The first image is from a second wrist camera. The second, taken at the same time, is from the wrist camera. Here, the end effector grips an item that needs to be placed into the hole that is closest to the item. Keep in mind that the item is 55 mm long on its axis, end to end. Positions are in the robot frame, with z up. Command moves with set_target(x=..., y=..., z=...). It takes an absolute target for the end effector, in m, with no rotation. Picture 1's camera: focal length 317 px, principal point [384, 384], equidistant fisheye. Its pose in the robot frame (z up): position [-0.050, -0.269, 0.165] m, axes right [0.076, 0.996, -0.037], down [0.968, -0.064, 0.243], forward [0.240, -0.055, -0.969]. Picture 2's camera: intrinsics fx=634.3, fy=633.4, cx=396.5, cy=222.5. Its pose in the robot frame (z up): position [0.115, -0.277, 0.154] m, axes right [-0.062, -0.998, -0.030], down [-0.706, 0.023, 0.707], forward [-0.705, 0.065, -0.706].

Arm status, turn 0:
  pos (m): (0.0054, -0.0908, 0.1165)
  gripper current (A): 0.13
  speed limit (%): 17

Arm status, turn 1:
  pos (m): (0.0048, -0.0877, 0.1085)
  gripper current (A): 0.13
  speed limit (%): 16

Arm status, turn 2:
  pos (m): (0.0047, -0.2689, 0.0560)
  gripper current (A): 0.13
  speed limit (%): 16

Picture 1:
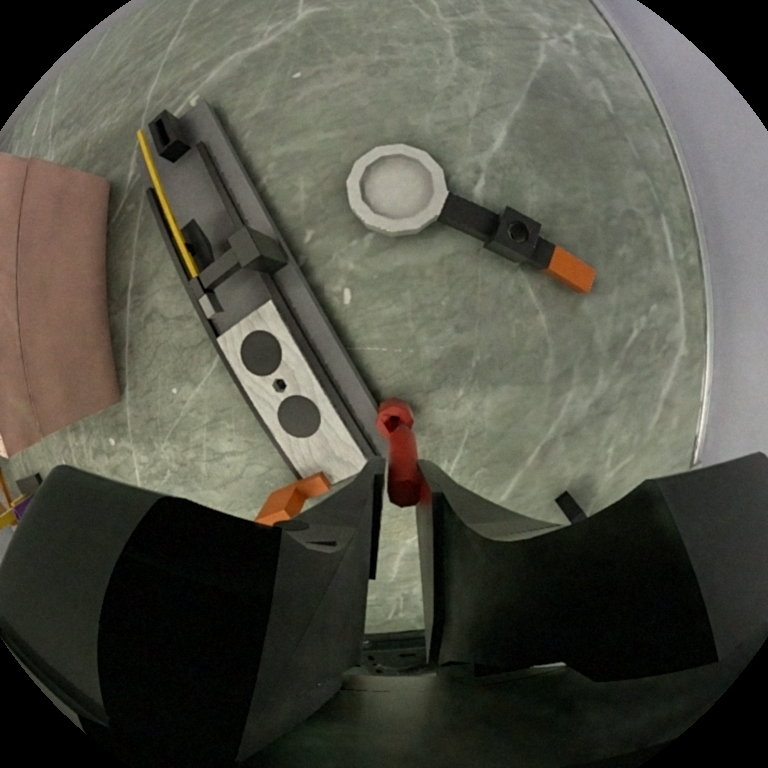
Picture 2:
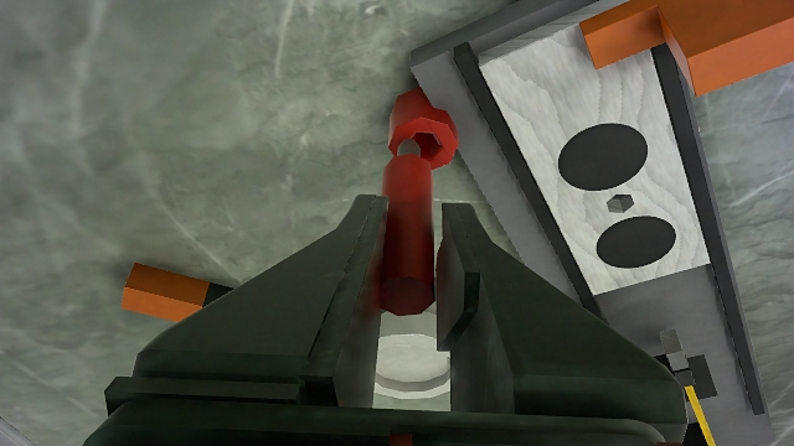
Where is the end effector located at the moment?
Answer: (0.0047, -0.2689, 0.0560)
